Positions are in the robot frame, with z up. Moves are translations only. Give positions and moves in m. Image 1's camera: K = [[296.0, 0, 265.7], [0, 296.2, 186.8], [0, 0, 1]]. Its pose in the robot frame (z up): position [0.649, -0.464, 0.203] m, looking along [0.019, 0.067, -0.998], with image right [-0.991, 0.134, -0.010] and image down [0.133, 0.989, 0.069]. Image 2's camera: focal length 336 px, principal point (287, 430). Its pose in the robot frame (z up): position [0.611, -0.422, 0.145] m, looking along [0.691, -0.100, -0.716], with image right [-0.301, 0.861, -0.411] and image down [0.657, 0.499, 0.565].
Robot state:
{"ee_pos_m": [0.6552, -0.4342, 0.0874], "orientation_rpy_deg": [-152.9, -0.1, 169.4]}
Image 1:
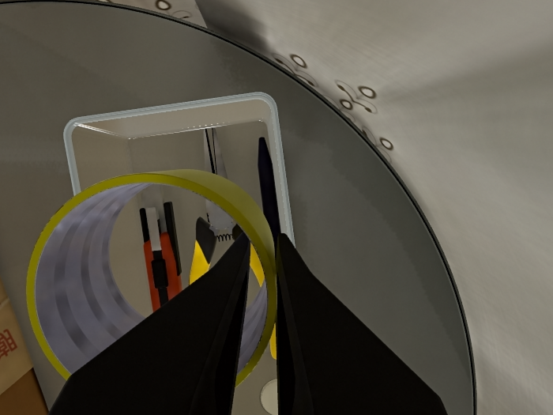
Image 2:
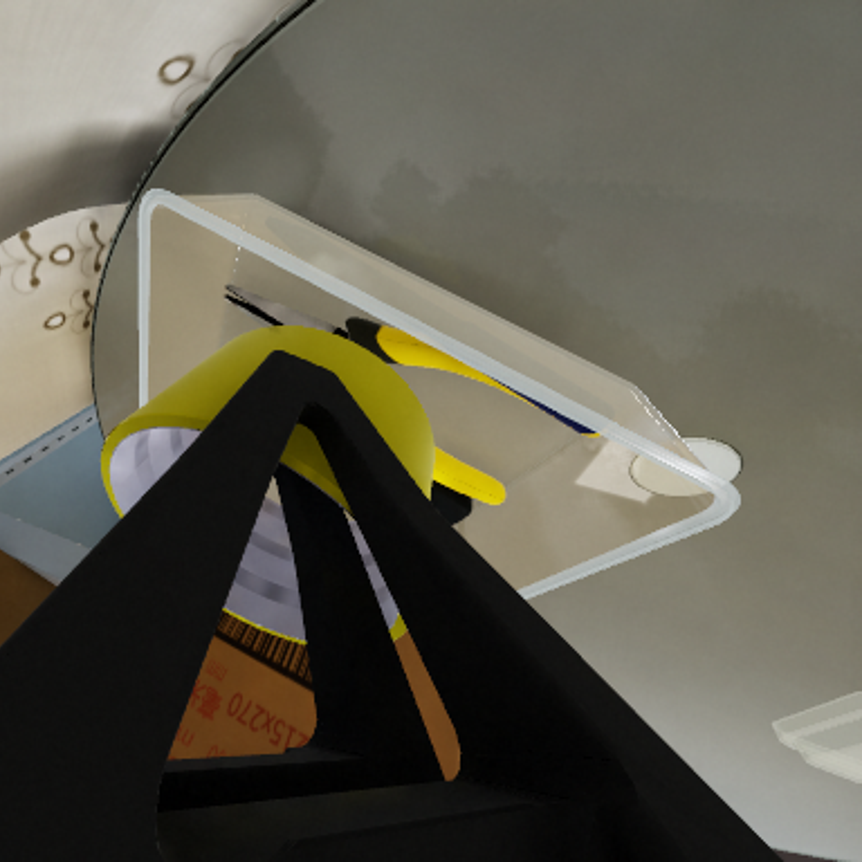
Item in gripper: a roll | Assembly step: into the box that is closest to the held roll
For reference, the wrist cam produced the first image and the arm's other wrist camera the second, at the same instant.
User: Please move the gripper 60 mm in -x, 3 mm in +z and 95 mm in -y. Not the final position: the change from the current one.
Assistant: [-0.0600, -0.0950, 0.0030]
